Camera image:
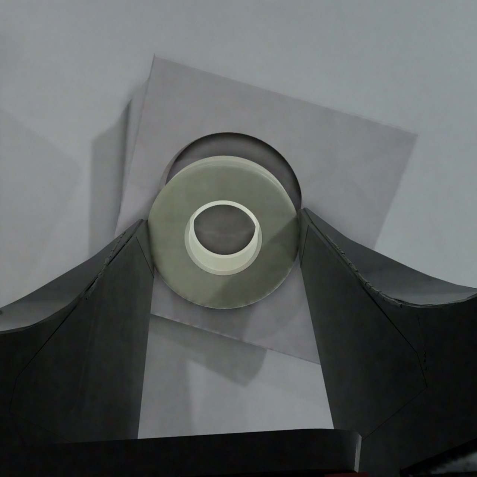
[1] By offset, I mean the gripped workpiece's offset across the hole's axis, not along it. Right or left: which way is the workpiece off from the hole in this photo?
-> It's off to the left.

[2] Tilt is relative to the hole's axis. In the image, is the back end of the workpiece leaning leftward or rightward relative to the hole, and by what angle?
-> Rightward, 6°

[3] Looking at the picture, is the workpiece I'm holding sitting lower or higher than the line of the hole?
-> lower

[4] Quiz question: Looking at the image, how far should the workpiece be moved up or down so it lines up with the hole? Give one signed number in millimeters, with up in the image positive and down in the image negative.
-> +5.5 mm
